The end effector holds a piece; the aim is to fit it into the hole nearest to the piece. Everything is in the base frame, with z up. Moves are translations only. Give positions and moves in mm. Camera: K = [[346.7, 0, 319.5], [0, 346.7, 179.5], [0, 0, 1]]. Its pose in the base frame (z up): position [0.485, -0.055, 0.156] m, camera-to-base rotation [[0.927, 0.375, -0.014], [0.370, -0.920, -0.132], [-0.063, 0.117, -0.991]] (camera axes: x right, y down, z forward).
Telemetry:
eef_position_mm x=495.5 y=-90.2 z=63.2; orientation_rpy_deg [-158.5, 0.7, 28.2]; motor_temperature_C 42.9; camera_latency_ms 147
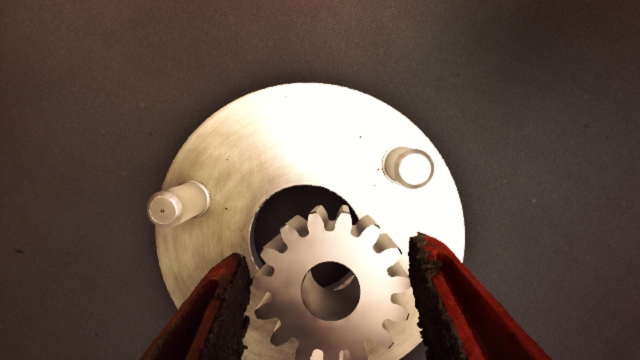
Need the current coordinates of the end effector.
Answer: x=495.5 y=-90.2 z=63.2
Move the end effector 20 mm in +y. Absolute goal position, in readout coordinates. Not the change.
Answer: x=495.5 y=-70.2 z=63.2
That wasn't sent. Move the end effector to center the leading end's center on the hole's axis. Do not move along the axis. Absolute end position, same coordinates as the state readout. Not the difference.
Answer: x=484.5 y=-97.2 z=63.2
